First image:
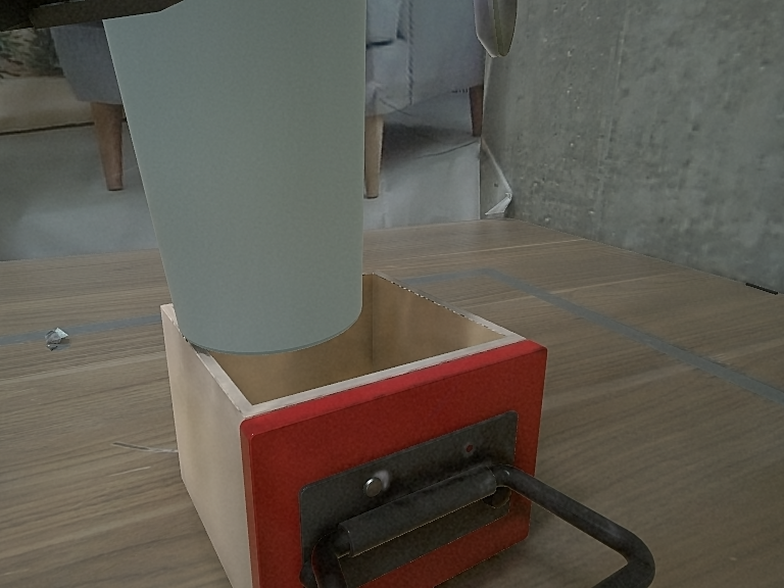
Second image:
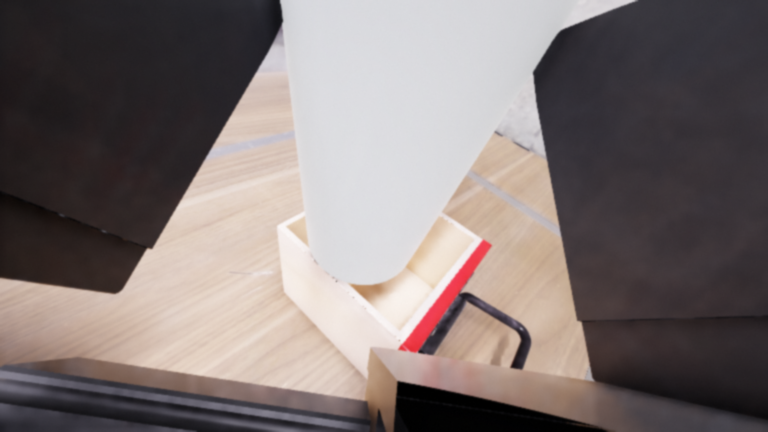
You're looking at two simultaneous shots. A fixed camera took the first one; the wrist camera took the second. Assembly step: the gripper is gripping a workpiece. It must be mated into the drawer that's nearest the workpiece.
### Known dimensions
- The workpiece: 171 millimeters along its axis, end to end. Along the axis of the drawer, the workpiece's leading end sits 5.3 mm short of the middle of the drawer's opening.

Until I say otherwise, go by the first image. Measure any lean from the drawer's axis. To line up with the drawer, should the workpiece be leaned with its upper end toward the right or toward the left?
Its upper end should be leaned toward the right.

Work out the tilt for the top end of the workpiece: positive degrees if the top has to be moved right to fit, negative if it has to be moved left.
+2.7°

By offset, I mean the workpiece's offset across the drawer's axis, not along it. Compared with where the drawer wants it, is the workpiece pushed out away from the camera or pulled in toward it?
Pulled in

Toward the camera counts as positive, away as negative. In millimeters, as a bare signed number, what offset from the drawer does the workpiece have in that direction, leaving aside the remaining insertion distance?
2.2

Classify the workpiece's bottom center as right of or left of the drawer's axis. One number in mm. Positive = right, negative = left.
-22.9

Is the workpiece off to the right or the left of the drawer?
It's off to the left.

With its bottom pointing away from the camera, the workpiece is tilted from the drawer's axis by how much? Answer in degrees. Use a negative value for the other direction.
4.4

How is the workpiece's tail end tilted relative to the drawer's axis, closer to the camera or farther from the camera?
Closer
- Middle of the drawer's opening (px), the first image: (329, 321)
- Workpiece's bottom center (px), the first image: (272, 313)
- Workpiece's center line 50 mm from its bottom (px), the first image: (259, 191)
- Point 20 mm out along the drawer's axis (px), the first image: (328, 275)
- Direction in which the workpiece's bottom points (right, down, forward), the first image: [0.02, 0.92, 0.39]
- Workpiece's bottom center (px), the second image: (361, 237)
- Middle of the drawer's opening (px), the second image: (387, 233)
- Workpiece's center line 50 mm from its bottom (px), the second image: (374, 186)
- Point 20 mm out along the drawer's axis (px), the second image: (393, 214)
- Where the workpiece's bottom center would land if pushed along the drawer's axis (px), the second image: (360, 242)
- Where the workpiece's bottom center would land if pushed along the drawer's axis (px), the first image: (273, 325)
